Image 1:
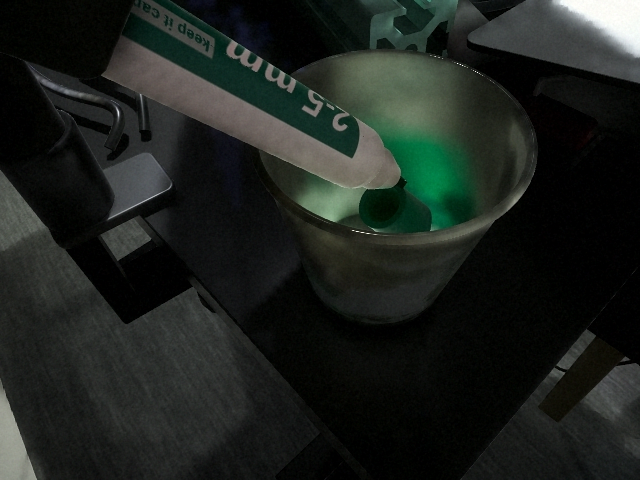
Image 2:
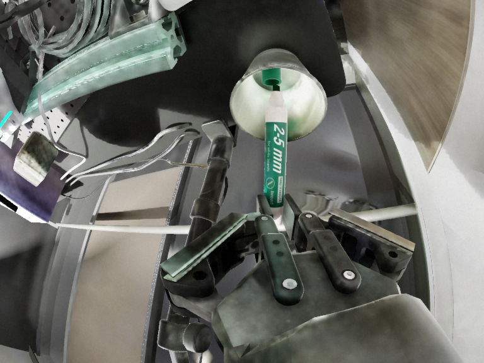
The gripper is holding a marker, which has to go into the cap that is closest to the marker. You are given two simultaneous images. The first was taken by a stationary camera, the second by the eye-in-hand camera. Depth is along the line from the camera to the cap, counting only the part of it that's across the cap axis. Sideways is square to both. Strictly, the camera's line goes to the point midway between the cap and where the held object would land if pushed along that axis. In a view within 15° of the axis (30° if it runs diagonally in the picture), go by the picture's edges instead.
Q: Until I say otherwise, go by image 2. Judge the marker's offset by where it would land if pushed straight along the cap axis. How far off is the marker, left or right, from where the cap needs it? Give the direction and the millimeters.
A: 3 mm right
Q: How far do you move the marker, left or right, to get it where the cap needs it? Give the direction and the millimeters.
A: 3 mm left
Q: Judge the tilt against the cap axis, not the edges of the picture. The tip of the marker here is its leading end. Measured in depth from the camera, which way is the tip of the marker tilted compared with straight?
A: Toward the camera
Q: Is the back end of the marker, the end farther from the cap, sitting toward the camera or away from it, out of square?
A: Away from it
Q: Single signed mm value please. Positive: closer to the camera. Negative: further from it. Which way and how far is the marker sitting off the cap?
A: 10
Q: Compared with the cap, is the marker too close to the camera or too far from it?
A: Too close
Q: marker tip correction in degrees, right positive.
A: -4
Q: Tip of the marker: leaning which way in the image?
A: Right
